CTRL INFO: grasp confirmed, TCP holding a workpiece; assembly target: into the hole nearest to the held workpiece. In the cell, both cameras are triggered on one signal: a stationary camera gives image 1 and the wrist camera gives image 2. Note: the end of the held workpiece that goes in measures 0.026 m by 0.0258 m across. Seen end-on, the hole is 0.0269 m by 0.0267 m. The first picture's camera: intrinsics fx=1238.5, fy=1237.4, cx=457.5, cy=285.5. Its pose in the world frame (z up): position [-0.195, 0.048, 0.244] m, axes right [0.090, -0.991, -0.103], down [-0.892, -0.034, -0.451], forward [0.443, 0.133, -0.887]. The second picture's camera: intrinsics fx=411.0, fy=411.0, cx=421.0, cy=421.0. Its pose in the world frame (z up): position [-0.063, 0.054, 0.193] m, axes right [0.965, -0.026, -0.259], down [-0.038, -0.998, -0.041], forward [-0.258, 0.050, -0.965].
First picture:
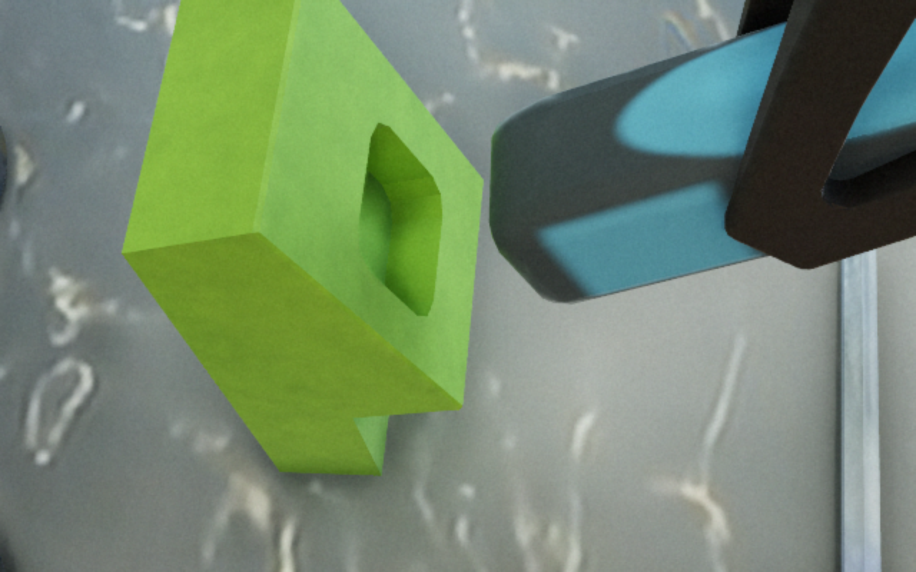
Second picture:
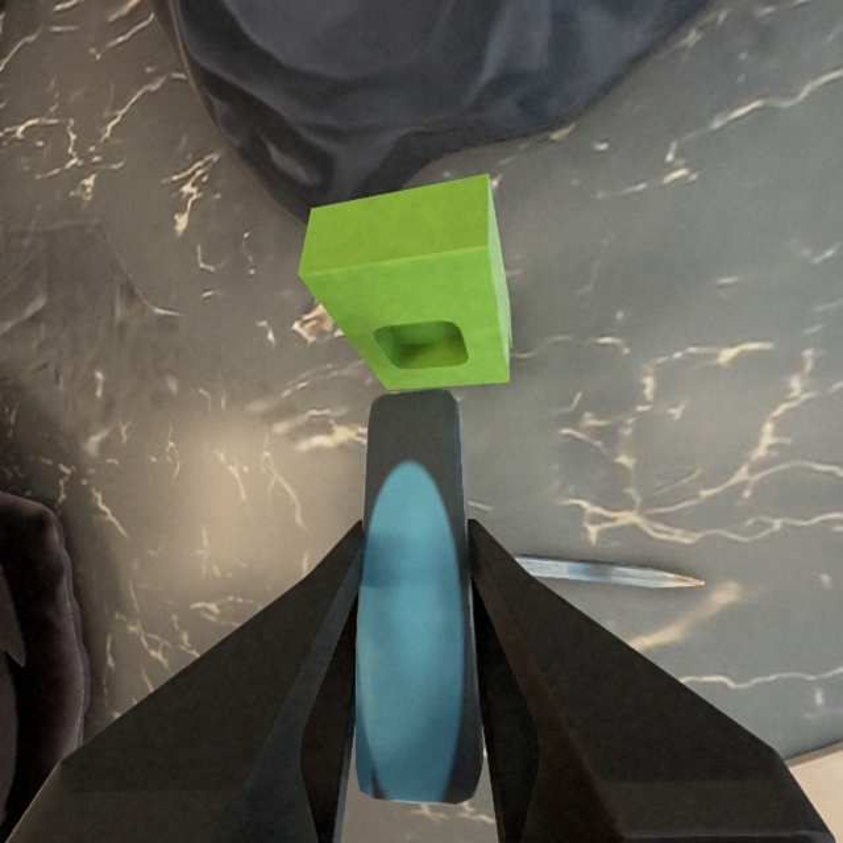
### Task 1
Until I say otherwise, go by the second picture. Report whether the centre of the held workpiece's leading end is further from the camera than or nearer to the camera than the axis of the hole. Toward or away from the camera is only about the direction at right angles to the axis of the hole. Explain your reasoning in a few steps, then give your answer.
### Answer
The second picture: leading end at (418, 405), hole at (422, 347)
The first picture: leading end at (513, 217), hole at (403, 221)
Let g be the gap along the axis, d the offset away from the second picture's camera, and s the offset to the right in the second picture
s ≈ -0.3 mm
In the second picture it looks 17.4 mm out along the axis: 0.86 g + 0.52 d = 17.4
In the first picture it looks 2.0 mm across the axis (down is positive): 0.76 d - 0.65 s = 2.0
Solving: g = 18.8 mm, d = 2.4 mm
Final answer: Further

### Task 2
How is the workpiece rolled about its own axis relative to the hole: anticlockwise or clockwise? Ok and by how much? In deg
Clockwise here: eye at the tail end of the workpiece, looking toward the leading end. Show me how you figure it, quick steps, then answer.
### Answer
Across its leading end, its midline runs from (381, 408) to (455, 401)
Matched to the hole, that would run from (382, 409) to (455, 399)
So it's rolled about 4° clockwise
Final answer: Clockwise, 4°

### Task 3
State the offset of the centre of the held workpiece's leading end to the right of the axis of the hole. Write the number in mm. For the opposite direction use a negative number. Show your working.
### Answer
Leading end at (418, 405), hole at (422, 347)
Gap along the axis ≈ 18.9 mm
Pushed straight in, it lands at (421, 351)
Its miss has a component of 0.8 px to the left
Scale that way ≈ 3.12 px/mm
Offset = 0.8 / 3.12 = 0.3 mm
Final answer: -0.3

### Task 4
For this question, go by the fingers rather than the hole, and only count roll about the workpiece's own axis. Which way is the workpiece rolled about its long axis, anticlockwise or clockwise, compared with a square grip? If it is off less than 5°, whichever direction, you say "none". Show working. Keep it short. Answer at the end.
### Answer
Across its leading end, its midline runs from (381, 408) to (455, 401)
Square in the fingers, that would run from (380, 405) to (455, 404)
So it's rolled about 12° anticlockwise
Final answer: Anticlockwise

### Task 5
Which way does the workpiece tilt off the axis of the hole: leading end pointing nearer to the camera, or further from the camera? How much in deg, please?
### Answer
Further, 6°

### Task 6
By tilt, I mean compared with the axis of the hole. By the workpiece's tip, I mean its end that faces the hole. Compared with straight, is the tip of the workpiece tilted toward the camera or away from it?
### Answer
The tip is tilted 6° away from the camera.

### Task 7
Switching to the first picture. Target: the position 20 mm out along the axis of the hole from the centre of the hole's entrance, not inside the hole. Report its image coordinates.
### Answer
(515, 204)

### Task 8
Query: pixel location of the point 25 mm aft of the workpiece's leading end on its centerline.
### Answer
(661, 175)

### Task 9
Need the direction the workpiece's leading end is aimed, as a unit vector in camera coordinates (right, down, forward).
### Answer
[-0.87, 0.23, 0.43]

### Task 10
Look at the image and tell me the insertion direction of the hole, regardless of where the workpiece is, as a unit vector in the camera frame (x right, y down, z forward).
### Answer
[-0.90, 0.11, 0.41]

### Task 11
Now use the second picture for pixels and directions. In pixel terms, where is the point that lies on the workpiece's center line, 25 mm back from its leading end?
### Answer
(418, 483)

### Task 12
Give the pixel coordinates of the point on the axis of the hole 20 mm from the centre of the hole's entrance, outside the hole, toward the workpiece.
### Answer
(419, 405)

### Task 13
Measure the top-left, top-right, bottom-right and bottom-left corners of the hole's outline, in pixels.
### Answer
(367, 328), (457, 318), (471, 364), (396, 370)

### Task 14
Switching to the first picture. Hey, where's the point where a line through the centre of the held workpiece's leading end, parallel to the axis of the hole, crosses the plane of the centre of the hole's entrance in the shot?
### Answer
(408, 232)

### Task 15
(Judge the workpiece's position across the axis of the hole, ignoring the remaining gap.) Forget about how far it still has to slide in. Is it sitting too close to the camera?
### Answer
No
